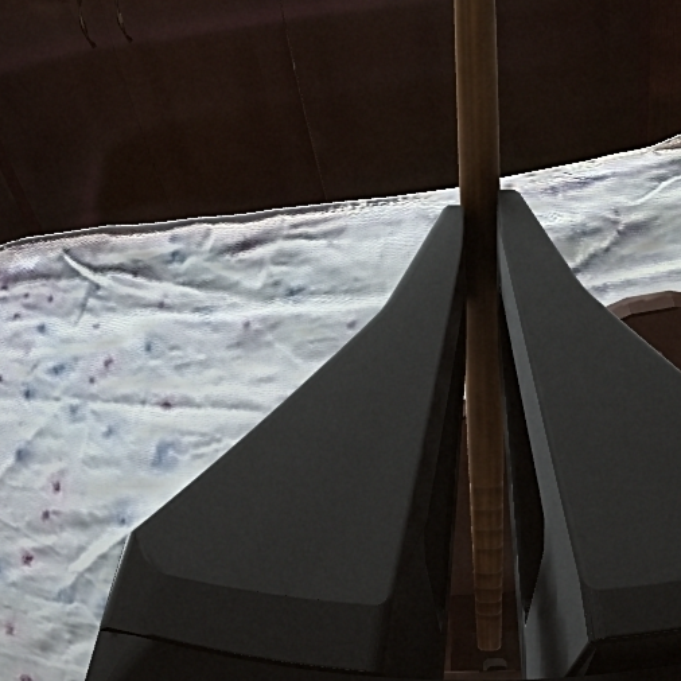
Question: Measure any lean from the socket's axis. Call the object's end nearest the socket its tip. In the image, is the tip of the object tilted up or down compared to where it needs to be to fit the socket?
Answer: down
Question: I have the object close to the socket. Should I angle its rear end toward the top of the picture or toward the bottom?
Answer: Bottom
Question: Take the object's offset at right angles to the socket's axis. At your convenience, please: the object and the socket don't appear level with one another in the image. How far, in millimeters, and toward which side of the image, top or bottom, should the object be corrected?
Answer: Toward the bottom, 1.6 mm
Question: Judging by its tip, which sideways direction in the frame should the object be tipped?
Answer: Right
